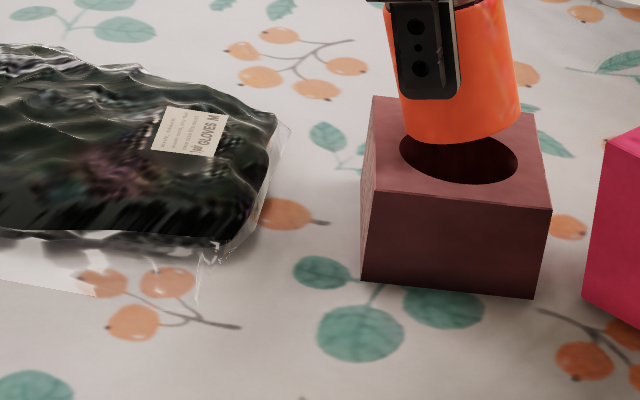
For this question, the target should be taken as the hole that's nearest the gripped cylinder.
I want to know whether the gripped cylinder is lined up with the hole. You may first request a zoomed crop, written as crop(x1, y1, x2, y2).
crop(340, 10, 590, 260)
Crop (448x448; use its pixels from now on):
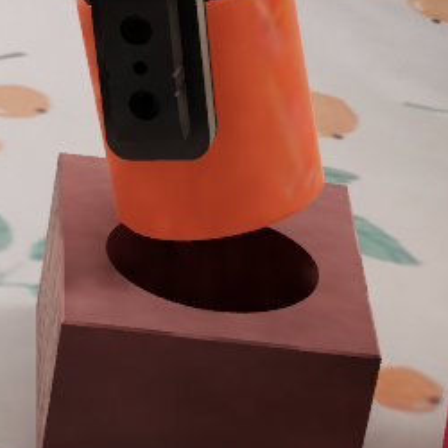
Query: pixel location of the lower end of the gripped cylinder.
(221,199)
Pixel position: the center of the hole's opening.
(212,259)
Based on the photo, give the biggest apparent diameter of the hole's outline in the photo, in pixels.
215
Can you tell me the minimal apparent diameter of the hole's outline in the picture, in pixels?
97
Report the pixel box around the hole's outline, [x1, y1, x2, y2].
[105, 209, 318, 312]
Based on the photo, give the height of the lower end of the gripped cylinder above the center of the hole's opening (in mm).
9.1
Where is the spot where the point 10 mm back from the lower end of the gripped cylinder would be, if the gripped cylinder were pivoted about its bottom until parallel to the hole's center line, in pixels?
(228,158)
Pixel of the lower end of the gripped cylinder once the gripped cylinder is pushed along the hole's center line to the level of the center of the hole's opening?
(214,236)
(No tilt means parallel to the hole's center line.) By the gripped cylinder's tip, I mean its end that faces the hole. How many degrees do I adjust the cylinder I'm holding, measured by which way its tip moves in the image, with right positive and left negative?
-18.8°
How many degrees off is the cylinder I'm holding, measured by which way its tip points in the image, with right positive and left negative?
18.8°
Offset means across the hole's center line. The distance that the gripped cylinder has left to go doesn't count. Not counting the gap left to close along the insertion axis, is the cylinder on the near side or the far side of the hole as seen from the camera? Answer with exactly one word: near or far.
far
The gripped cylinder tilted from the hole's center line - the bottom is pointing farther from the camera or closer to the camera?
closer
